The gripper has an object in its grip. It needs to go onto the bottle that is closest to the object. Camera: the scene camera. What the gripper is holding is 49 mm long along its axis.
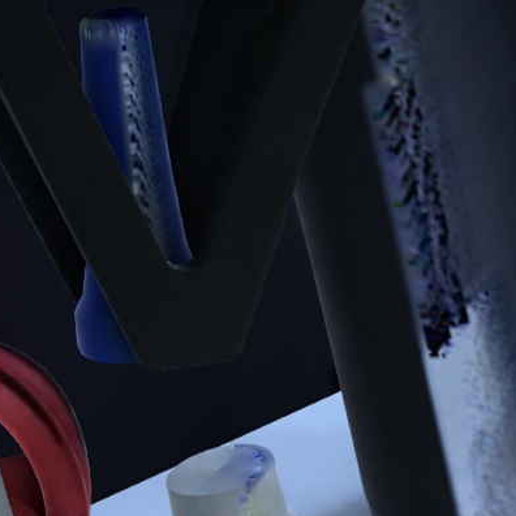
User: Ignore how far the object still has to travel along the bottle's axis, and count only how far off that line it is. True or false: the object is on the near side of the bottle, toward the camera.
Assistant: False
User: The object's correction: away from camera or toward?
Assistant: Toward the camera.
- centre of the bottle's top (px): [219, 468]
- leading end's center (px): [150, 339]
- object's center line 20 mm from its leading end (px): [130, 210]
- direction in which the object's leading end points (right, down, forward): [0.13, 0.93, 0.35]
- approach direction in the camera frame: [0.22, 0.90, 0.37]
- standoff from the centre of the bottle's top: 21.5 mm
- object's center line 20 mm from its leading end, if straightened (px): [117, 214]
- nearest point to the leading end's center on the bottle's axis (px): [185, 337]
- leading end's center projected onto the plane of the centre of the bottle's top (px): [185, 469]
